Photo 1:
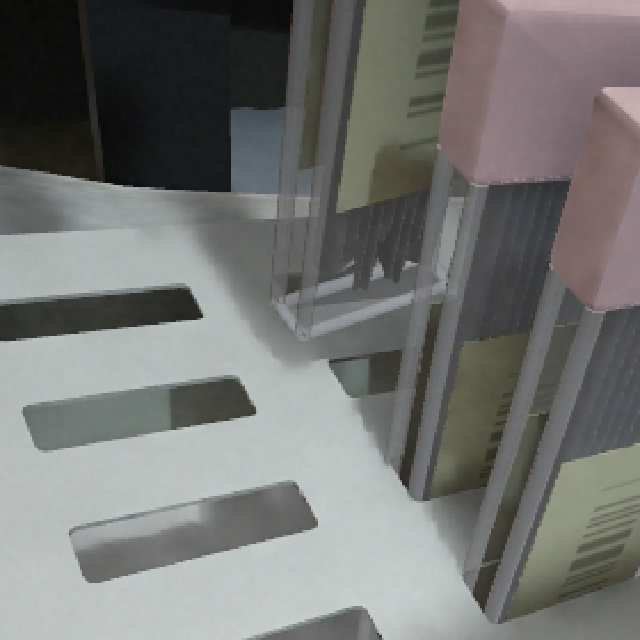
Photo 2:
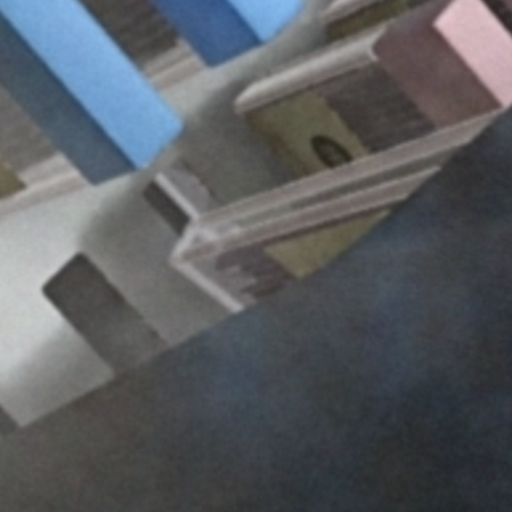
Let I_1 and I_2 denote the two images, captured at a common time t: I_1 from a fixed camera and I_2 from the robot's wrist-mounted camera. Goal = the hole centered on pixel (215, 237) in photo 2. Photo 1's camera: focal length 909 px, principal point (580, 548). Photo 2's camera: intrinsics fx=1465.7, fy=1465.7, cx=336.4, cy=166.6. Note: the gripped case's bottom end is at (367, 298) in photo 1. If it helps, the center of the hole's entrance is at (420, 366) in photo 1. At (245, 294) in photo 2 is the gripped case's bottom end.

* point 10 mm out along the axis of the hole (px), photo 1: (435, 281)
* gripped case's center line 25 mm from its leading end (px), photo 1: (415, 52)
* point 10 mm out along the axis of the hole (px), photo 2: (256, 229)
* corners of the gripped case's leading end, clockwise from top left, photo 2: (189, 216), (322, 324), (299, 370), (162, 262)
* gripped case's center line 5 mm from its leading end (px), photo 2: (273, 287)
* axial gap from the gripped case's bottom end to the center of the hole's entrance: 6.1 mm
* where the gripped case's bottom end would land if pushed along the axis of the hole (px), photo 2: (220, 297)
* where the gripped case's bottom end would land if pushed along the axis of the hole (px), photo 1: (361, 349)
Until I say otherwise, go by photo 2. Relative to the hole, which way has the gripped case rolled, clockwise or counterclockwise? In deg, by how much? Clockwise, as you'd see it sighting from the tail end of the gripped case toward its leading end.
counterclockwise, 11.8°
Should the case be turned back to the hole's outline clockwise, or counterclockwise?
clockwise
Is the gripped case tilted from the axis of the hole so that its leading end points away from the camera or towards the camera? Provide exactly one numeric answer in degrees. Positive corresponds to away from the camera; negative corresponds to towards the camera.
-9.5
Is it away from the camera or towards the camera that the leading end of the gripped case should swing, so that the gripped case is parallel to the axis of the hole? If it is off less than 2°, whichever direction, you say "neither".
away
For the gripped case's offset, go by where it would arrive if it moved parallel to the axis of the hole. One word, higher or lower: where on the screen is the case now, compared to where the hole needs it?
lower
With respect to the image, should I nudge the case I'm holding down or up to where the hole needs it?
up
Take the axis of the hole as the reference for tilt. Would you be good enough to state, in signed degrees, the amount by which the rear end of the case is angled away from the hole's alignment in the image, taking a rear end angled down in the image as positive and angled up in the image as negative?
-4.0°
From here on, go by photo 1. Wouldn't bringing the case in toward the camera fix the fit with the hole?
Yes
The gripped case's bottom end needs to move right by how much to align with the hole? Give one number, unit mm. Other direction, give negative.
5.9
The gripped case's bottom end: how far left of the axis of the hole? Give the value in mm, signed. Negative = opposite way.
5.9
